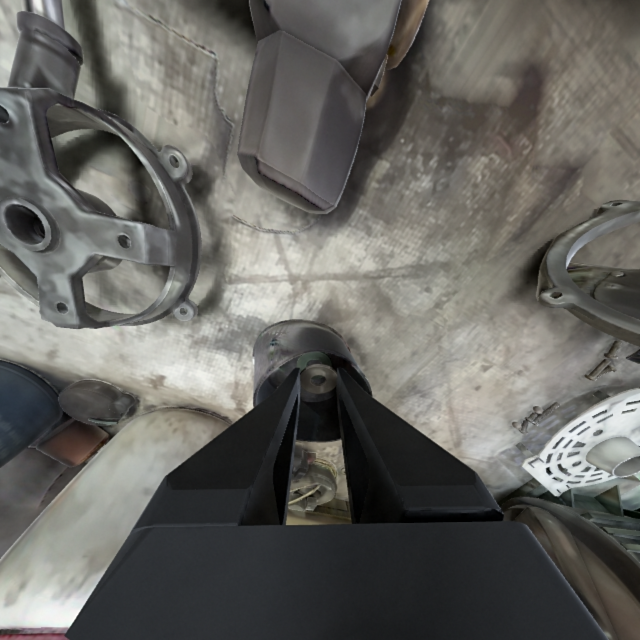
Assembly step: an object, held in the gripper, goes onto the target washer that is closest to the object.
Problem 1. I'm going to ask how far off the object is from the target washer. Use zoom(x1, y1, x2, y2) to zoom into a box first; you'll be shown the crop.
zoom(240, 290, 370, 420)
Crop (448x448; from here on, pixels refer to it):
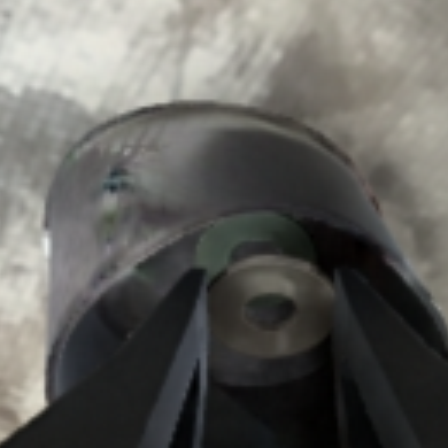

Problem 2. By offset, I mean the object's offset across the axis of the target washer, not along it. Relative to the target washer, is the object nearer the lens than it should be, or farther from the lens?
Nearer

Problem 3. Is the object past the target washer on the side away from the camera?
No

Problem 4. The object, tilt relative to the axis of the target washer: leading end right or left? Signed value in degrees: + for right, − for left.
1

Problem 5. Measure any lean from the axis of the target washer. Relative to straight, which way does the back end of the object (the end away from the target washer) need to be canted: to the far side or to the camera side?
Camera side

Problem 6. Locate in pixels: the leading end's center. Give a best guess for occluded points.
(270, 304)

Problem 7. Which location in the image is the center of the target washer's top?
(257, 261)

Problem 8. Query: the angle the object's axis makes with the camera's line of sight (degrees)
48 degrees

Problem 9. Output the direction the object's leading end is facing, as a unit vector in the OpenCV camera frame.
[-0.02, -0.51, 0.86]

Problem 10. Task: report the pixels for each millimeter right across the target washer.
4.7

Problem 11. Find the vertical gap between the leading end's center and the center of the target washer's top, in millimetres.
23 mm

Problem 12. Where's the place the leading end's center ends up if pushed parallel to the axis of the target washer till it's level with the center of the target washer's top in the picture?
(267, 224)
